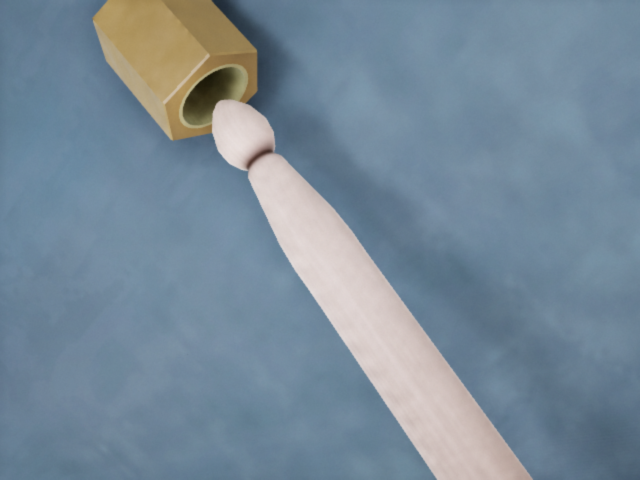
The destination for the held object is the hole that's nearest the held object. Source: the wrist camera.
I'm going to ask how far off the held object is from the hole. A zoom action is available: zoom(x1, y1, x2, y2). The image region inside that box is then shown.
zoom(70, 20, 320, 270)
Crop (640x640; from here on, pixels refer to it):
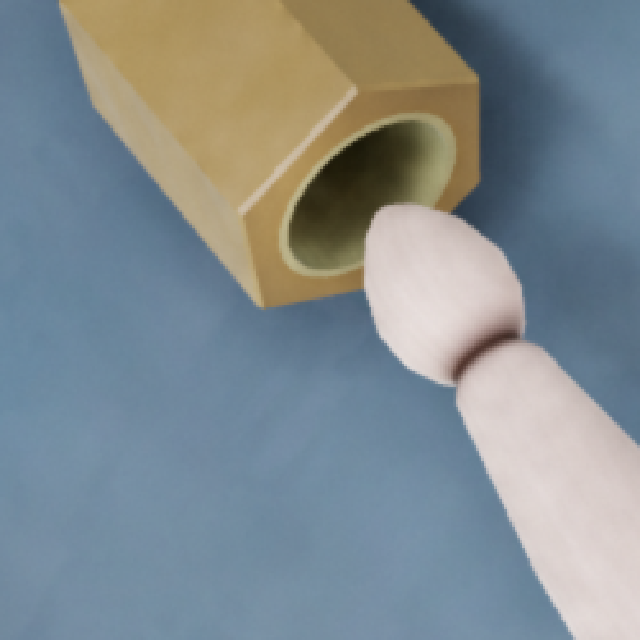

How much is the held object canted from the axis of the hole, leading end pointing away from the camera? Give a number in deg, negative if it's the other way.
+4

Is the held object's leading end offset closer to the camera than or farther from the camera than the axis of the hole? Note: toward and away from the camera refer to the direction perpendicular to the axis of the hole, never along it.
closer

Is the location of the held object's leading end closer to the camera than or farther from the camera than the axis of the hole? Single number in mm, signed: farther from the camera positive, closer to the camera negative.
-2

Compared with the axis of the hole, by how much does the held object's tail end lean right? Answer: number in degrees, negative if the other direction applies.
-5

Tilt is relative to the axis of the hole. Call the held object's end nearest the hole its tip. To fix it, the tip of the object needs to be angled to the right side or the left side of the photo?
It needs to be angled to the left side.

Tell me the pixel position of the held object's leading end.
[383, 212]

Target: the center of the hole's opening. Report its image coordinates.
[369, 197]

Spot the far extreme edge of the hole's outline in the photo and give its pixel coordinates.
[401, 234]

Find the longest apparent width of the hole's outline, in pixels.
192

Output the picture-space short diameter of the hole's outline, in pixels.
103

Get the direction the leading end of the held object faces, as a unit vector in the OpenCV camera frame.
[-0.55, -0.77, 0.33]

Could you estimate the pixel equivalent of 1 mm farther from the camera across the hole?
5.6

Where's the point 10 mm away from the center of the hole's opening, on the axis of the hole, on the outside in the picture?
[431, 268]

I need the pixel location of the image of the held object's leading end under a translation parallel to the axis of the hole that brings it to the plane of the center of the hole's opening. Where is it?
[364, 190]

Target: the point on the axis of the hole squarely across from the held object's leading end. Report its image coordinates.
[388, 219]

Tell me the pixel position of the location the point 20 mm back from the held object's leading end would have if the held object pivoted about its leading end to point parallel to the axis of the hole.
[512, 359]
